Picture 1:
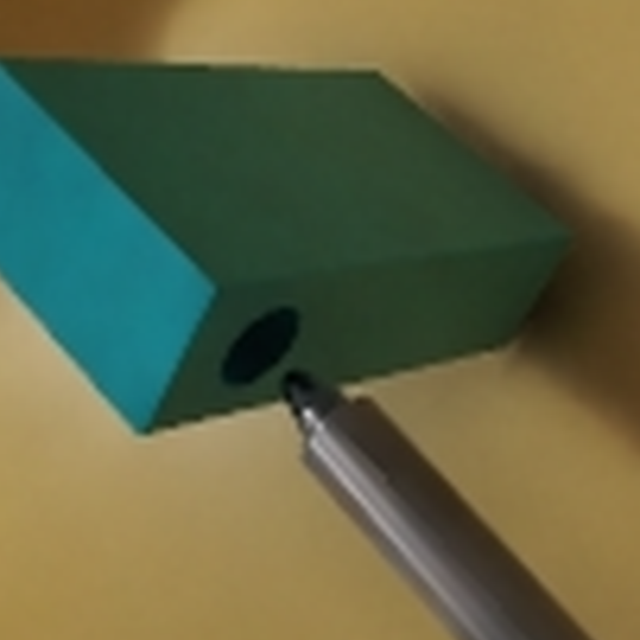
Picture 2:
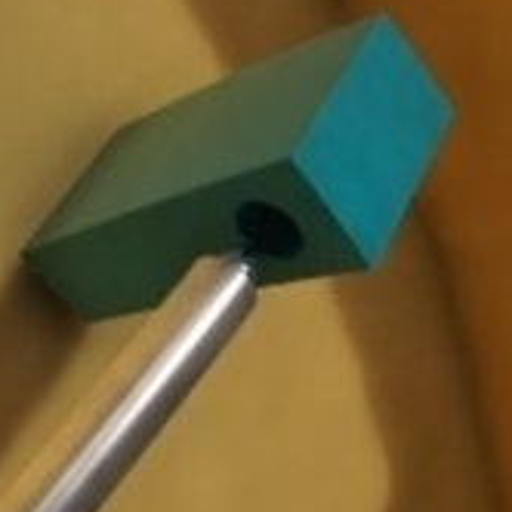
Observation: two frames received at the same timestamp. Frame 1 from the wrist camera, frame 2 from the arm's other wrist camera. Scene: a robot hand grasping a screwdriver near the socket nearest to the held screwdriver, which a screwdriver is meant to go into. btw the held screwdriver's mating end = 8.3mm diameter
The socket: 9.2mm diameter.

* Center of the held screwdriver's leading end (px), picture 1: (286, 372)
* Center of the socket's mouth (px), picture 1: (261, 347)
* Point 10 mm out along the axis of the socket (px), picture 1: (332, 420)
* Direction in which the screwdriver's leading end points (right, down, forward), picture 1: [-0.65, -0.61, 0.44]
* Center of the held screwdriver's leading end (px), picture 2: (254, 247)
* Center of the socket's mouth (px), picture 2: (269, 230)
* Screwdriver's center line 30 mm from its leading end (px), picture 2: (119, 418)
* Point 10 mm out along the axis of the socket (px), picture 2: (234, 284)
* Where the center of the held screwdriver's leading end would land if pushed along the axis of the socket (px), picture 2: (266, 229)
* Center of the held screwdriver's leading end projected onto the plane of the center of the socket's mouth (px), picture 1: (262, 348)
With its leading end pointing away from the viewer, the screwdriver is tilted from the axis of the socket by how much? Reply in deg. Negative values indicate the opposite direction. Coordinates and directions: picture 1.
-3
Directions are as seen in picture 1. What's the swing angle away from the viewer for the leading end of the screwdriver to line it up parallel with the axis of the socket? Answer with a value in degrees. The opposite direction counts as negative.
3
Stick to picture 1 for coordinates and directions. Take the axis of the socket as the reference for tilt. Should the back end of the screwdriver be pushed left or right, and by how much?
Right, 2°
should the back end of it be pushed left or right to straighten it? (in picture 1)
right
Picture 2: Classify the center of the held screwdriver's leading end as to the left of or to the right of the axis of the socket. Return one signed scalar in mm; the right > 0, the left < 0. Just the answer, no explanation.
-0.3
